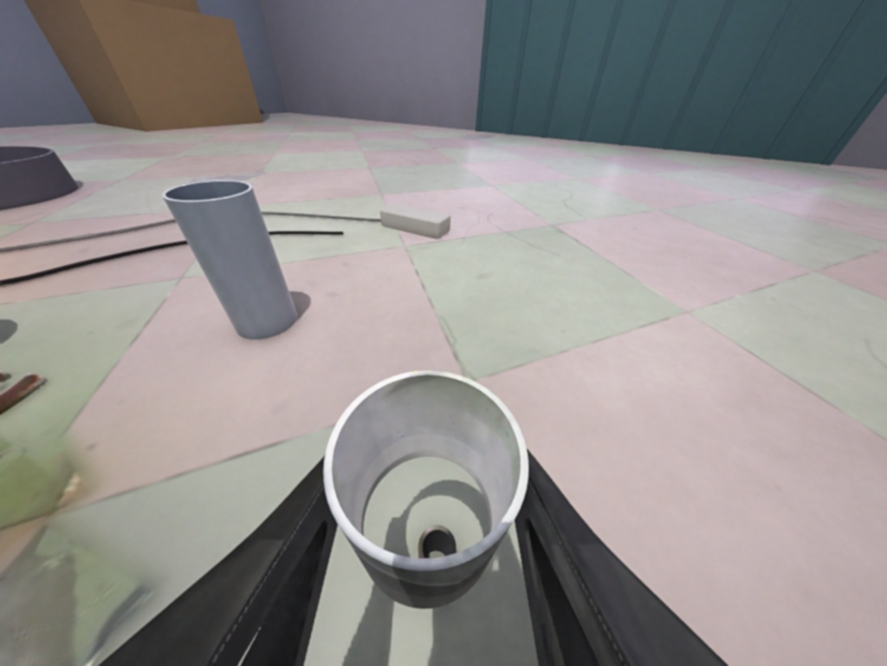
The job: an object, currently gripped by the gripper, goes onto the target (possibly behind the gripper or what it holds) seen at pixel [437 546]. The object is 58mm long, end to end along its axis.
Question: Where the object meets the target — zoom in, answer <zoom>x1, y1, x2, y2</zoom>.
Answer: <zoom>300, 416, 550, 666</zoom>
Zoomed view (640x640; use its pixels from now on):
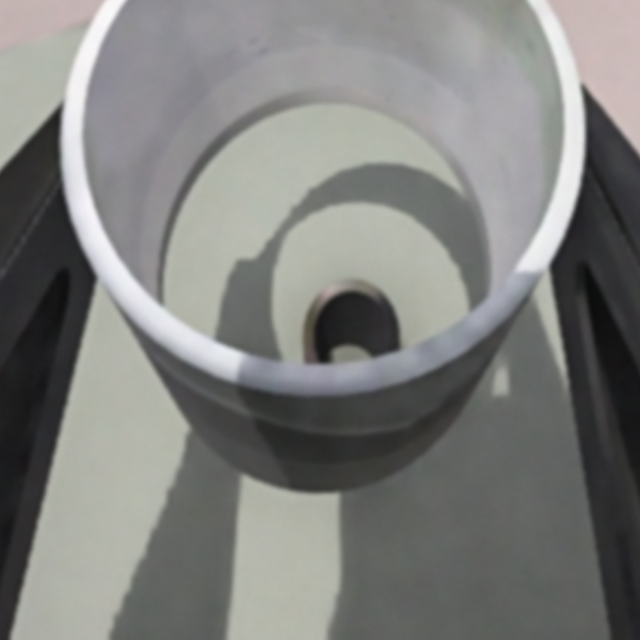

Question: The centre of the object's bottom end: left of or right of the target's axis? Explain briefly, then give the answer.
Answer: Lower end at x=326, y=259, target at x=351, y=333
Gap along the axis ≈ 32.5 mm
Pushed straight on, it lands at x=326, y=324
Its miss has a component of 24.9 px left
Scale that way ≈ 5.43 px/mm
Offset = 24.9 / 5.43 = 4.6 mm
Answer: left

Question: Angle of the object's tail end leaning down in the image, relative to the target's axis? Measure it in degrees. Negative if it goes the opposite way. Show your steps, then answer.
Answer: Lower end at x=326, y=259
50 mm back along its center line: x=327, y=109
If it were straight, that would be at x=325, y=99
The difference has a component of 10.6 px down in the image
At about 8.48 px/mm, that's 10.6 / 8.48 = 1.2 mm
Its tail end leans asin(1.2 / 50) = 1° that way, so its lower end points up in the image
Answer: 1

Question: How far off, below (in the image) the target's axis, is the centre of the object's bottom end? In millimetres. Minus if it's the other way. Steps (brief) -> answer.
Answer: Lower end at x=326, y=259, target at x=351, y=333
Gap along the axis ≈ 32.5 mm
Pushed straight on, it lands at x=326, y=324
Its miss has a component of 9.0 px up in the image
Scale that way ≈ 6.49 px/mm
Offset = 9.0 / 6.49 = 1.4 mm
Answer: -1.4
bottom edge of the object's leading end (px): x=317, y=494
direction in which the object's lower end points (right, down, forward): [-0.04, 0.75, 0.66]
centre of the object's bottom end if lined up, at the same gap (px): x=355, y=270
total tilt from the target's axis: 1°
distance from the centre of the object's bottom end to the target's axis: 4.8 mm
